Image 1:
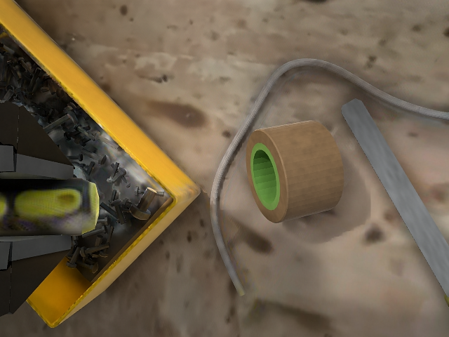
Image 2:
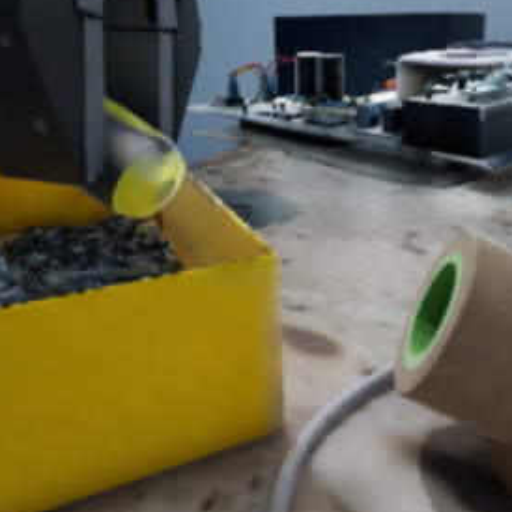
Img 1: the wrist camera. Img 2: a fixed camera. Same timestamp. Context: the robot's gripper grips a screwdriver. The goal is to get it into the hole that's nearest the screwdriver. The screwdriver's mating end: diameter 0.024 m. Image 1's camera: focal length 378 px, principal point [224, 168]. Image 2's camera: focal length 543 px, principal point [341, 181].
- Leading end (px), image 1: [98, 206]
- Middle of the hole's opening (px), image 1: [264, 176]
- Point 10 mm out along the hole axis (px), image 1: [244, 180]
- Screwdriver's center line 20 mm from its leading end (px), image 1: [46, 207]
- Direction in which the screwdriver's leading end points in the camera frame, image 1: [0.94, 0.02, 0.35]
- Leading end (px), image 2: [165, 191]
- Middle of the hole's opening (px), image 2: [432, 308]
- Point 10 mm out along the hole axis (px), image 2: [397, 292]
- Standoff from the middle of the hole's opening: 75.5 mm
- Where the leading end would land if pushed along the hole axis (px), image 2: [426, 314]
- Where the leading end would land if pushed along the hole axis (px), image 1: [260, 172]
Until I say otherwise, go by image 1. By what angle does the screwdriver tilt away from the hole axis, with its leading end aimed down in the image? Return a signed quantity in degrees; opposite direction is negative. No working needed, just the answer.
11
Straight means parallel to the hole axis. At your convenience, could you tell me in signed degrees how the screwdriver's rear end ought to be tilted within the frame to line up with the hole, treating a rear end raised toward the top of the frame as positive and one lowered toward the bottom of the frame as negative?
-11°
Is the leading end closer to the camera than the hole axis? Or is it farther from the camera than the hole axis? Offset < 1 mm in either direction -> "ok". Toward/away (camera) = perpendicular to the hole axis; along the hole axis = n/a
Farther
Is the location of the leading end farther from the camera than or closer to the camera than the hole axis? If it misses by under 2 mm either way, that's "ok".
Farther
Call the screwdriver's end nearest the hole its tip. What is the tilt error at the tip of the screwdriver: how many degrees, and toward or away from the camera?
4° away from the camera
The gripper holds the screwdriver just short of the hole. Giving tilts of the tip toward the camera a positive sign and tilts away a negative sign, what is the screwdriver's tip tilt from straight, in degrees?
-4°
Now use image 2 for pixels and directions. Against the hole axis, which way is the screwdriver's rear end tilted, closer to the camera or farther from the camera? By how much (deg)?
9° farther
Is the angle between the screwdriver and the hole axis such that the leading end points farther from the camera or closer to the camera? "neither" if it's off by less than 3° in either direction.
Closer
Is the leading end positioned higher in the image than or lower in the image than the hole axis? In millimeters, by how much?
1.9 mm lower
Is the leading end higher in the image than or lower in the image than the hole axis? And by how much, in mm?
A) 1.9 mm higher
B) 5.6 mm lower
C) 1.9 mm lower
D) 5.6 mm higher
C
